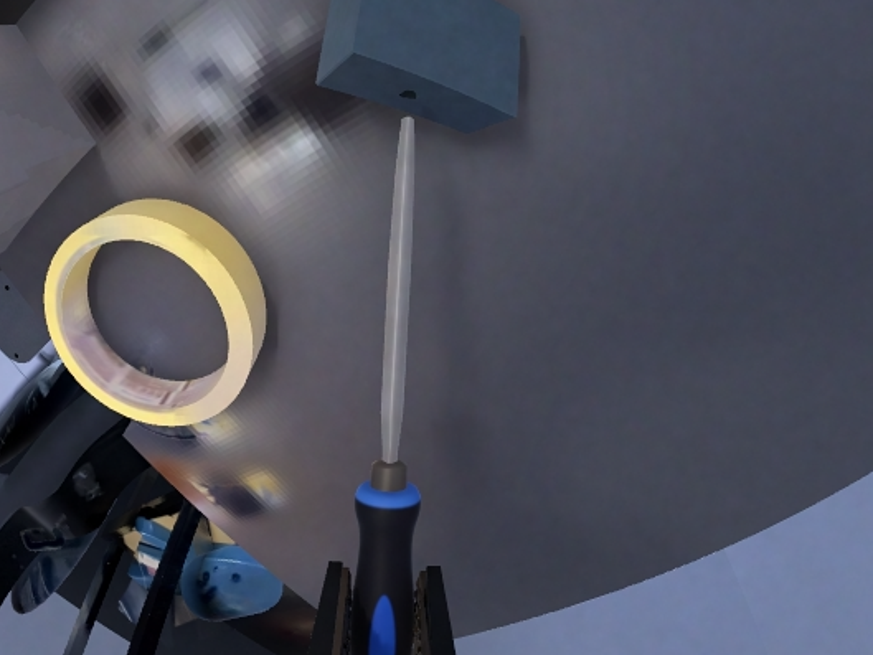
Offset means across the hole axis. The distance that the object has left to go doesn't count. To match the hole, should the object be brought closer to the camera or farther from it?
Farther
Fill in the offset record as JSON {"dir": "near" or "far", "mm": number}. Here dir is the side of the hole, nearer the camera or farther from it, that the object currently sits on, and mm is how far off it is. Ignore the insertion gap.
{"dir": "near", "mm": 2.0}
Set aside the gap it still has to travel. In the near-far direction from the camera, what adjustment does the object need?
Move it farther from the camera.
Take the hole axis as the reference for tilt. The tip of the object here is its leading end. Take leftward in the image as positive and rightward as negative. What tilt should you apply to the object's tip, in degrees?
-2°
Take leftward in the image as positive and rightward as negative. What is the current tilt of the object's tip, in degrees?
2°
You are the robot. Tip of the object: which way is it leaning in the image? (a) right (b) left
b
